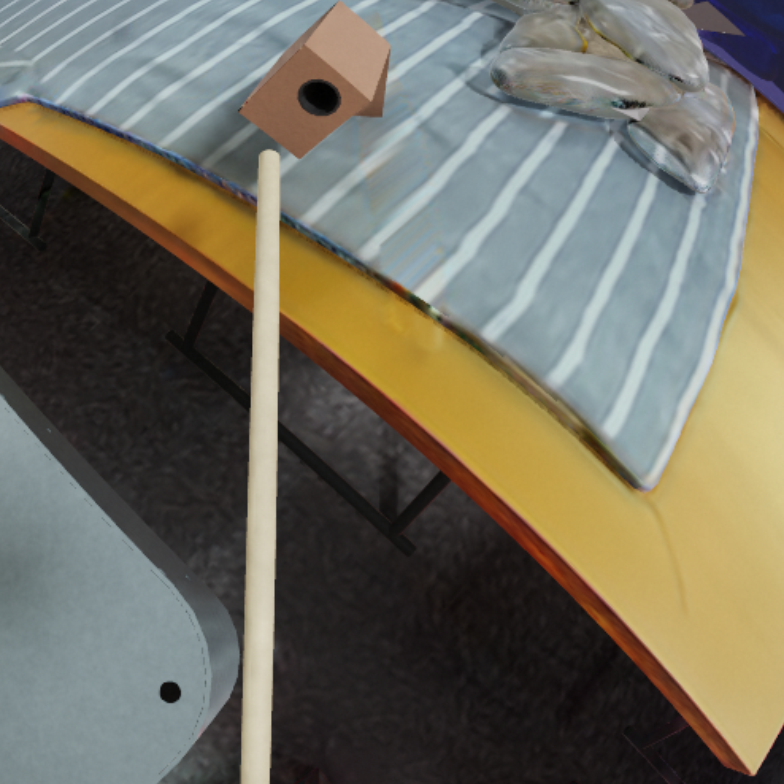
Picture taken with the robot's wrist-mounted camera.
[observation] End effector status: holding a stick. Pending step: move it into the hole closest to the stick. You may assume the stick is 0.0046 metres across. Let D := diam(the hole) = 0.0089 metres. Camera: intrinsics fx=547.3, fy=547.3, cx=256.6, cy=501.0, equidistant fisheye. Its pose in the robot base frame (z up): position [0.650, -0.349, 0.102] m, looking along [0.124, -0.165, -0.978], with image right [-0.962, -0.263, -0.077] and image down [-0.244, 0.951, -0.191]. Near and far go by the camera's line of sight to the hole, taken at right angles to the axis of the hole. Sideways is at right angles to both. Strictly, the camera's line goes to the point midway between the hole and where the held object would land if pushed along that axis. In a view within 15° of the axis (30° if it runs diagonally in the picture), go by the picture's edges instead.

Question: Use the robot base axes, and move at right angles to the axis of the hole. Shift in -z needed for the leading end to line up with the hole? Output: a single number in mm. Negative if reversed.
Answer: -7
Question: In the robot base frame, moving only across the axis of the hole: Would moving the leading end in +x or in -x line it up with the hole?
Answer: -x
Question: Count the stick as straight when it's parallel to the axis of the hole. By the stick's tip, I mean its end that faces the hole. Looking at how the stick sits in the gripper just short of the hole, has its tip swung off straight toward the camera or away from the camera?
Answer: Its tip has swung 5.4° toward the camera.
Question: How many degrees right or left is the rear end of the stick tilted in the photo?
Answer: 17.3° right.
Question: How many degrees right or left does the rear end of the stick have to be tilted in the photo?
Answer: 17.3° left.
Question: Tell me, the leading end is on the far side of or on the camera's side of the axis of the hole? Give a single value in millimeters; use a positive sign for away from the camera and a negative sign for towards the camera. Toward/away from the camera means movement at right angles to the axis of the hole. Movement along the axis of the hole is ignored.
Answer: +9
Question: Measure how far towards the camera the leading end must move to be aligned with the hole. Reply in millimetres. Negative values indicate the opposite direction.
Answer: +9
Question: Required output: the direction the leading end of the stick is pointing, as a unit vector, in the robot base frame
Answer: [0.24, -0.97, -0.01]
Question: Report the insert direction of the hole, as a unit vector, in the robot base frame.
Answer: [0.00, -0.98, -0.21]
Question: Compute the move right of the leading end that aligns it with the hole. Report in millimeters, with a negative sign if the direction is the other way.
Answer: +4
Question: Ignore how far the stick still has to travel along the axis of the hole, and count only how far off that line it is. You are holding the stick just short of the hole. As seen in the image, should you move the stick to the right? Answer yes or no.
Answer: Yes
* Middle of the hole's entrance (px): (319, 98)
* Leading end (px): (269, 154)
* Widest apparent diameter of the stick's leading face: 21 px
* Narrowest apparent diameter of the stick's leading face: 15 px
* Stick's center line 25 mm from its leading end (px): (267, 237)
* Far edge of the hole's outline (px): (311, 111)
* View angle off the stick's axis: 42.0°
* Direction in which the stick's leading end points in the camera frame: [0.02, -0.98, 0.20]
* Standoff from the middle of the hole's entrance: 19 mm
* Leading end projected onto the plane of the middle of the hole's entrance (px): (289, 119)
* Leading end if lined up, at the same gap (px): (301, 131)
